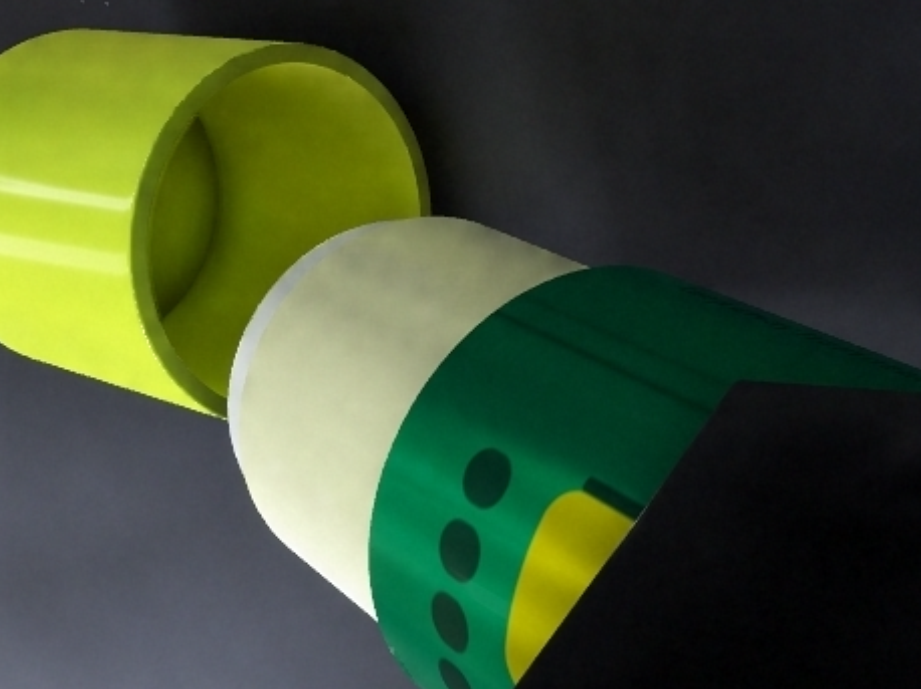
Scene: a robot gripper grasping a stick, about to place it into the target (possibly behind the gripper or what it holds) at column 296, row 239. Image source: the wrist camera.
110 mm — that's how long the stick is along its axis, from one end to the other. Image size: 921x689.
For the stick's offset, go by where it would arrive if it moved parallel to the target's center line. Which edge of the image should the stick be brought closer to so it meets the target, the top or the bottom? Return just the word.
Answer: top
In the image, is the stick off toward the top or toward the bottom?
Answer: Bottom
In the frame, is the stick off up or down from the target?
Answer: down
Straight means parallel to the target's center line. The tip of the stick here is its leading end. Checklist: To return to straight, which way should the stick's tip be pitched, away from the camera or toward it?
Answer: The tip should be pitched 12° toward the camera.
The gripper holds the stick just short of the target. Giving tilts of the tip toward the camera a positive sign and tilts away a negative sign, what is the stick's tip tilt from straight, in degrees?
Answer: -12°
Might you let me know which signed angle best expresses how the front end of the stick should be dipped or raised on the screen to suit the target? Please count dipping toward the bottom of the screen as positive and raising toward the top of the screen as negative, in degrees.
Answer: +8°
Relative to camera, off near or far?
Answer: Near
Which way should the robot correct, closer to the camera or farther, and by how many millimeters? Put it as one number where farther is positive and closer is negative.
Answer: +0.8 mm
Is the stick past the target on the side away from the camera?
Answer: No
